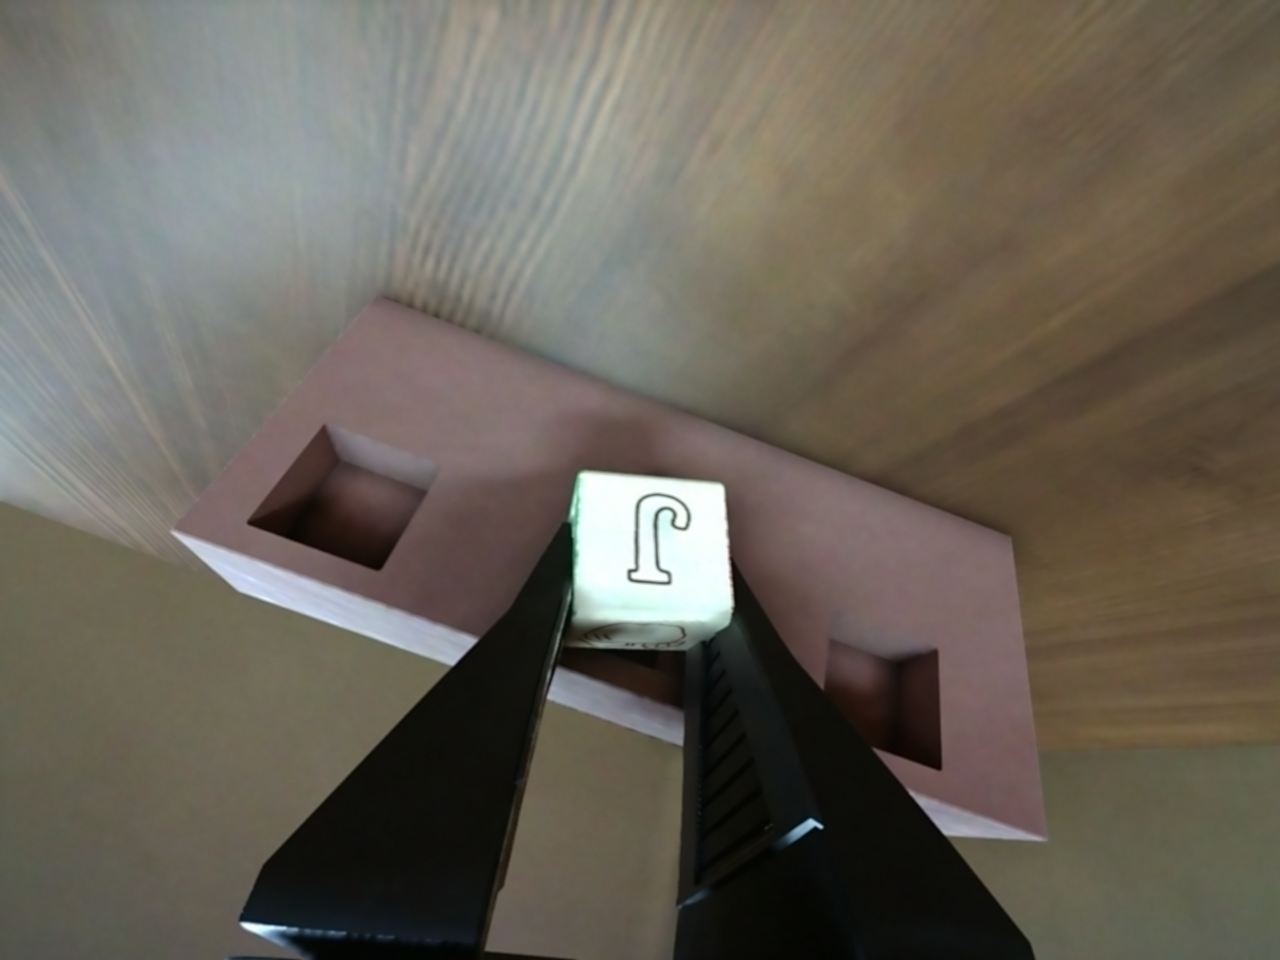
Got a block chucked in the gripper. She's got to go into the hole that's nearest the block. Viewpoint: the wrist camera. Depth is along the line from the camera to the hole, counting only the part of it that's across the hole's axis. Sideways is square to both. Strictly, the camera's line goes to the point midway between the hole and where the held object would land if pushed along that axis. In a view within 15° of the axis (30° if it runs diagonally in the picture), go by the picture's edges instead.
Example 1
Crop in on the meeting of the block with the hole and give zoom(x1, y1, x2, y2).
zoom(460, 470, 750, 760)
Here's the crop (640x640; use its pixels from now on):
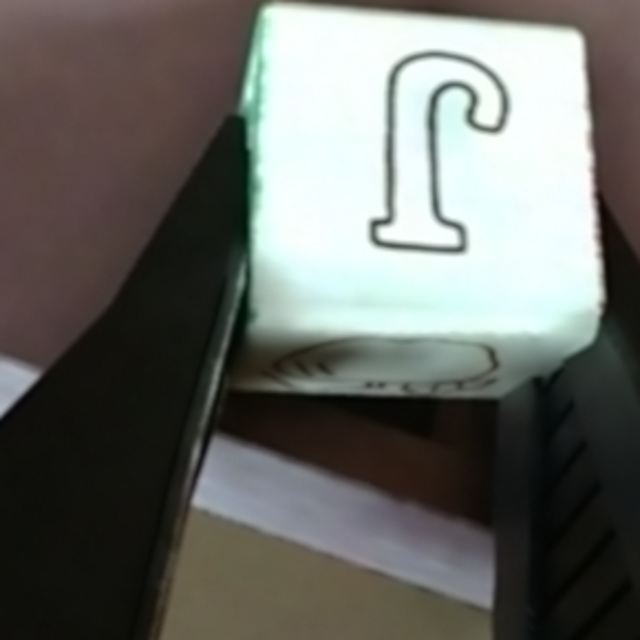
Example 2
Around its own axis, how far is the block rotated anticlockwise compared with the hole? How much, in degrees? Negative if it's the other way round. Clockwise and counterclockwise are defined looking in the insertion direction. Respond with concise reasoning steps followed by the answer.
Across its leading end, its midline runs from (228, 247) to (505, 262)
Matched to the hole, that would run from (237, 207) to (501, 301)
So it's rolled about 17° anticlockwise
Answer: 17
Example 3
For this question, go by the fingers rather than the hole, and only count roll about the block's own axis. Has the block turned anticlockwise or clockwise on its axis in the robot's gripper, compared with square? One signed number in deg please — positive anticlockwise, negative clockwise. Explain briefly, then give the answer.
Across its leading end, its midline runs from (228, 247) to (505, 262)
Square in the fingers, that would run from (230, 229) to (505, 279)
So it's rolled about 7° anticlockwise
Answer: 7
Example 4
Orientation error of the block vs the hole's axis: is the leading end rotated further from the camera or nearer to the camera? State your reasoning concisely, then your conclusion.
If it were straight, the block would be seen about 23° from end-on
It's seen about 19° from end-on
Its rear end leans 23 - 19 = 4° nearer to the camera, so its leading end points further from the camera
Answer: further
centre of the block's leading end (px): (370, 254)
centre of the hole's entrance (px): (361, 268)
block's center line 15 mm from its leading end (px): (397, 211)
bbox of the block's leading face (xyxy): [219, 117, 512, 401]
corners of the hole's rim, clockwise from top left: (273, 104), (522, 195), (460, 451), (176, 351)
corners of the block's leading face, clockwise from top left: (236, 117), (500, 136), (512, 401), (219, 391)
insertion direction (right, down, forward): [-0.23, 0.50, 0.83]
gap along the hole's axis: 4.0 mm
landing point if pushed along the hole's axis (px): (362, 267)
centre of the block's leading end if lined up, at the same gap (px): (368, 255)
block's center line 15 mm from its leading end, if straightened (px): (402, 202)
